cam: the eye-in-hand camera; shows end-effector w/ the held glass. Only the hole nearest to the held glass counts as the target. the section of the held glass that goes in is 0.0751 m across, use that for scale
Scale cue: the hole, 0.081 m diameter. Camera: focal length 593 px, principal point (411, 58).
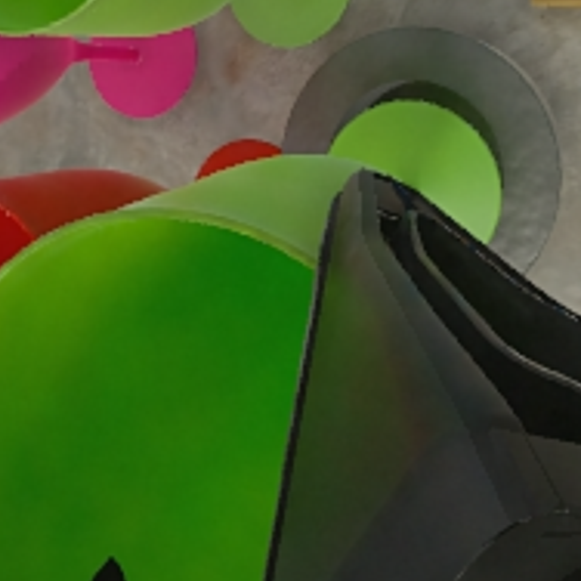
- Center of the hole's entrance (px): (411, 171)
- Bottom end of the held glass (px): (409, 191)
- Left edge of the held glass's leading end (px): (322, 188)
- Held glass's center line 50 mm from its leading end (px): (379, 231)
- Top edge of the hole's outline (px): (411, 80)
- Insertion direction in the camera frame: [0.26, 0.03, 0.96]
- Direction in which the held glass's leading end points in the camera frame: [0.19, -0.05, 0.98]
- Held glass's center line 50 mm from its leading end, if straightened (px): (369, 219)
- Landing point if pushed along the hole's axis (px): (420, 182)
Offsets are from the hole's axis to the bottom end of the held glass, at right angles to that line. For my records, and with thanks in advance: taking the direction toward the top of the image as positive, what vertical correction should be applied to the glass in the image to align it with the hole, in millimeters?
+5.0 mm
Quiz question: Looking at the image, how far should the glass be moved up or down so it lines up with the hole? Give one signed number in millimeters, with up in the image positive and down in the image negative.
+5.0 mm
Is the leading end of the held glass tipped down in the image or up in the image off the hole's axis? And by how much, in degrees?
Up, 4 degrees
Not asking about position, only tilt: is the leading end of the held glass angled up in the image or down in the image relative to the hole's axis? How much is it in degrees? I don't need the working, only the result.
Up, 4 degrees
